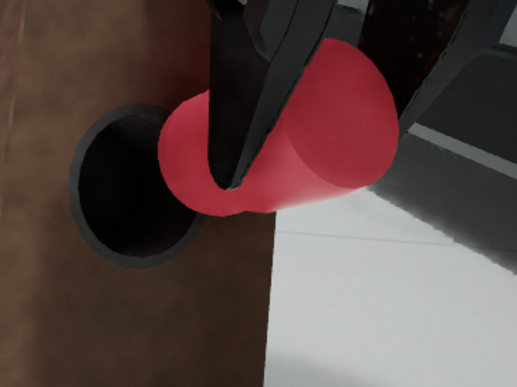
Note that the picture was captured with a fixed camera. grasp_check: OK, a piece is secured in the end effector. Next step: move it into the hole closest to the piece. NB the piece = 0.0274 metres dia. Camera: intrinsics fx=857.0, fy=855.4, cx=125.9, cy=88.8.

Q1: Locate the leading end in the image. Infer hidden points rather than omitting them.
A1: [206, 157]

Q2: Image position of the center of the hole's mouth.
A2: [142, 185]

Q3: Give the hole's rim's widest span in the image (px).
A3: 144

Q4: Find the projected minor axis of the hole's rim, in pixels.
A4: 123

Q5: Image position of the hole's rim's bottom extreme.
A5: [141, 258]

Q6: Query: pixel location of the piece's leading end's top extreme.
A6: [201, 102]

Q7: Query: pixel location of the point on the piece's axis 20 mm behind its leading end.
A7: [266, 137]

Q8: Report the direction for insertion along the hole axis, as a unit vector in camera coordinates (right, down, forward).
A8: [-0.50, 0.08, 0.86]

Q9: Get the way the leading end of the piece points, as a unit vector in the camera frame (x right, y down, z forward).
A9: [-0.48, 0.26, 0.84]

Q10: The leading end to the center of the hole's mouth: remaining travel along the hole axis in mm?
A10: 3.3 mm

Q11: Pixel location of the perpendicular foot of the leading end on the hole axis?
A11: [150, 185]

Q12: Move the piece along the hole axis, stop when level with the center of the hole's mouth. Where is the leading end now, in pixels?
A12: [197, 157]

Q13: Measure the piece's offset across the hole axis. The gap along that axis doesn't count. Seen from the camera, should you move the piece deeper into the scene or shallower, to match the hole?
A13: Shallower

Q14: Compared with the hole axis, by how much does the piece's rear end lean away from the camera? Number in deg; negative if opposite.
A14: -1

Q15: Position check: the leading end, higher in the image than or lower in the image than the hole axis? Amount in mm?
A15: 5.8 mm higher

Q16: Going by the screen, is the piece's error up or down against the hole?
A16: The error is up on the screen.

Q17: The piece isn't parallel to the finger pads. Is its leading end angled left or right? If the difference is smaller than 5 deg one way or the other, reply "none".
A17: none

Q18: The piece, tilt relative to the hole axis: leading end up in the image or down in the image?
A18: down

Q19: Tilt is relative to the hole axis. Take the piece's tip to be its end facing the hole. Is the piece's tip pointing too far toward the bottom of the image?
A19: Yes
